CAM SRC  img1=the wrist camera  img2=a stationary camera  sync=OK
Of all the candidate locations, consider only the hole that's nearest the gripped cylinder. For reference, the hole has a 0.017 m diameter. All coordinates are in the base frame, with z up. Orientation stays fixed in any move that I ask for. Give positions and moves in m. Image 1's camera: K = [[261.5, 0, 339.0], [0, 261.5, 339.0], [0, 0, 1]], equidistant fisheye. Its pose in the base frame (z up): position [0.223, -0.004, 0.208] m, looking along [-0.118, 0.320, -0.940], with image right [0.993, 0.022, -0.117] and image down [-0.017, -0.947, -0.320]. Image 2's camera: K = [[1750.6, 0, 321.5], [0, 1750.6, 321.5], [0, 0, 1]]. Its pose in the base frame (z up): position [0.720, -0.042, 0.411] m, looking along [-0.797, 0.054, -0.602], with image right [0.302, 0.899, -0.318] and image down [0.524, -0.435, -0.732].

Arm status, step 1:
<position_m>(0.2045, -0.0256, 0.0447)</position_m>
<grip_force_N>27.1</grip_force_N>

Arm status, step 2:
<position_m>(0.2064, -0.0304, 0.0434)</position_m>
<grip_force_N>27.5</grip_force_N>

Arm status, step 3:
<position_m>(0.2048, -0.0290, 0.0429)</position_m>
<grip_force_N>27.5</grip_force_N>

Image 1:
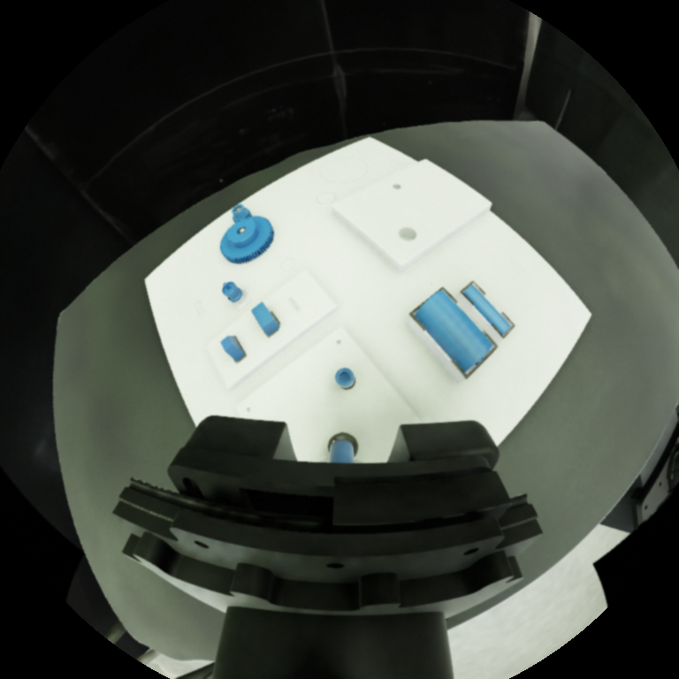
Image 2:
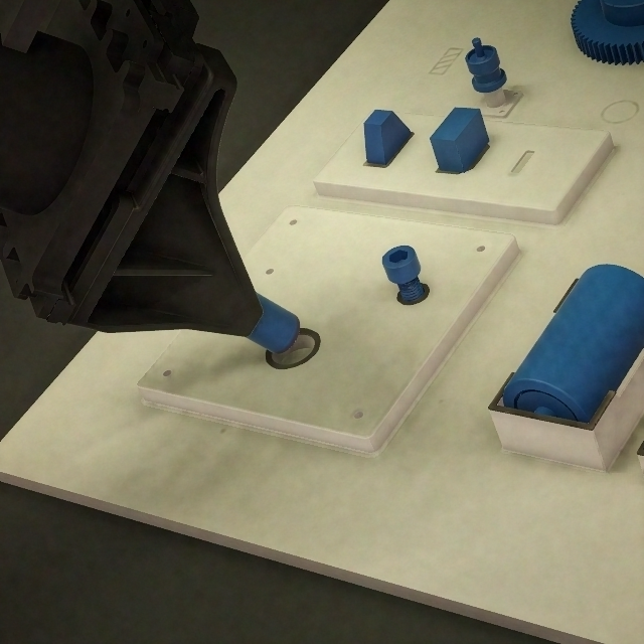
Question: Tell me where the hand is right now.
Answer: (0.2048, -0.0290, 0.0429)

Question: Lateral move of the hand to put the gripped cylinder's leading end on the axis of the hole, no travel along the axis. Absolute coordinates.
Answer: (0.2051, -0.0285, 0.0429)

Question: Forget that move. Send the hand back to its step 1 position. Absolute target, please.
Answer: (0.2045, -0.0256, 0.0447)

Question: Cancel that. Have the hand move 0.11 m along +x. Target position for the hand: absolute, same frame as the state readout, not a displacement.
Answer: (0.3148, -0.0290, 0.0429)
